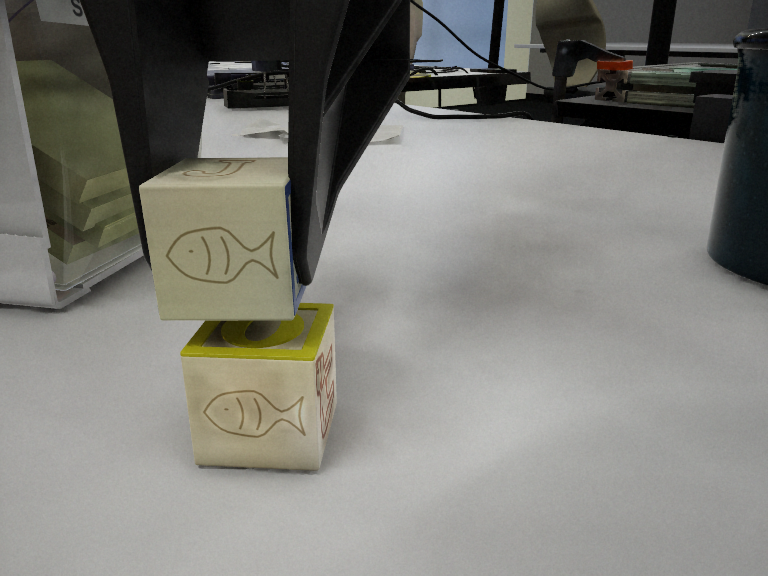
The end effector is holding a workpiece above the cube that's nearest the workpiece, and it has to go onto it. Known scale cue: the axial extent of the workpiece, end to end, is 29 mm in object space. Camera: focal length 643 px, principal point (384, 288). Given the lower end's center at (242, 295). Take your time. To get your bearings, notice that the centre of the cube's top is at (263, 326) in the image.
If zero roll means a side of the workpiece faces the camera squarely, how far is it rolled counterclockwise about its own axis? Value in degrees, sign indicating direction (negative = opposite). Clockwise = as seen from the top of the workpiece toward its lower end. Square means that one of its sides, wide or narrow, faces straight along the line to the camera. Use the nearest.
-15.5
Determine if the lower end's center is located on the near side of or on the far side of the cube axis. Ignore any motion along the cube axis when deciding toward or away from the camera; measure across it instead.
far side
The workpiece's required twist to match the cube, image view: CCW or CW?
CW
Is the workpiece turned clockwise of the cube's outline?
No.
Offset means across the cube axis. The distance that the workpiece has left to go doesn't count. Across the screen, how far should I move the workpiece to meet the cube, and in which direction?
4.1 mm to the right
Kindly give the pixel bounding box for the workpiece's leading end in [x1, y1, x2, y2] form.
[158, 272, 312, 321]
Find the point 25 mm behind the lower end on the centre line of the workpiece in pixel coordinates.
(231, 189)
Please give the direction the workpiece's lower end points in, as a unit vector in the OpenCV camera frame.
[0.02, 0.93, 0.37]
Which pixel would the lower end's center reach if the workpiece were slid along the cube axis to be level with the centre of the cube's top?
(244, 322)
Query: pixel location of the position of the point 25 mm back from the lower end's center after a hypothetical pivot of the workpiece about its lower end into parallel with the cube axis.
(233, 189)
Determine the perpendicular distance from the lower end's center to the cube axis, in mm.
5.1 mm
